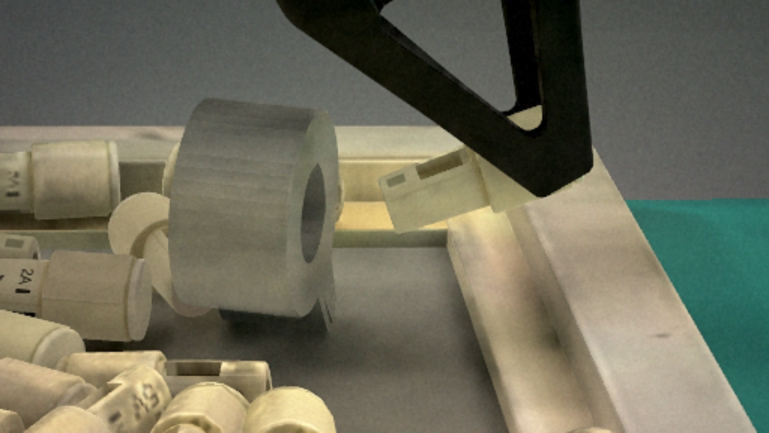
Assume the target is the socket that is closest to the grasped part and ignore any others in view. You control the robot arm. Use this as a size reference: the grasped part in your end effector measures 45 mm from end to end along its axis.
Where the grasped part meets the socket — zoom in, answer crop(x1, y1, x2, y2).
crop(270, 70, 570, 370)
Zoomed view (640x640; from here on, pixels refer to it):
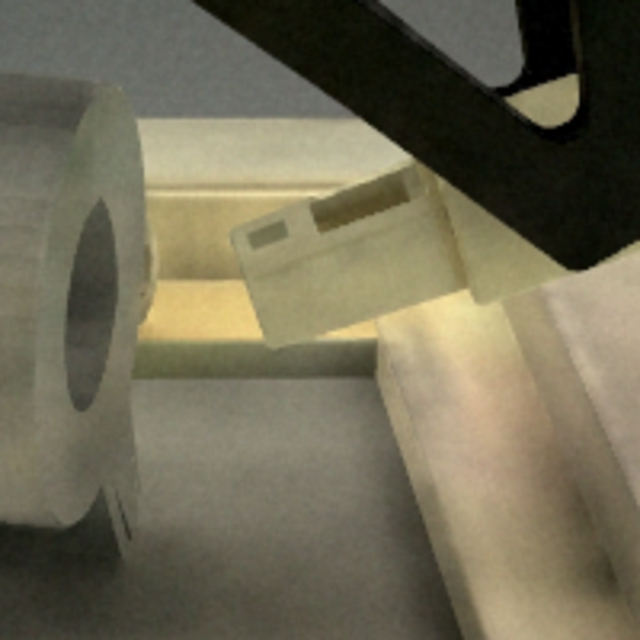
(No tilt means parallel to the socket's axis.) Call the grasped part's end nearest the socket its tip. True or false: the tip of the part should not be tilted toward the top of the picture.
False
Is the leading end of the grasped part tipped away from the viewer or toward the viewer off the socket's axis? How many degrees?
11 degrees toward
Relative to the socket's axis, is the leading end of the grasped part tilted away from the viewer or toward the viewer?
toward
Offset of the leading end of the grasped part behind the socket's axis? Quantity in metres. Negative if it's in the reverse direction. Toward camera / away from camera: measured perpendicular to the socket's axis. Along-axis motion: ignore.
0.0116
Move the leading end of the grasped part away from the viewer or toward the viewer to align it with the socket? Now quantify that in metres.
0.0116 m toward
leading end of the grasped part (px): (247, 291)
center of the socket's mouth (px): (92, 305)
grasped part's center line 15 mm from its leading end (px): (379, 244)
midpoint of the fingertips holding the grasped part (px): (602, 222)
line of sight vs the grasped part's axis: 90 degrees
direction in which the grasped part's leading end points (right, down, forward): [-0.94, 0.33, 0.00]
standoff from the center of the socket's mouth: 0.0140 m
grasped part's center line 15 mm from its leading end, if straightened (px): (384, 305)
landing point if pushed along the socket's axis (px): (120, 277)
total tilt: 28 degrees
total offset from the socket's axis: 0.0120 m
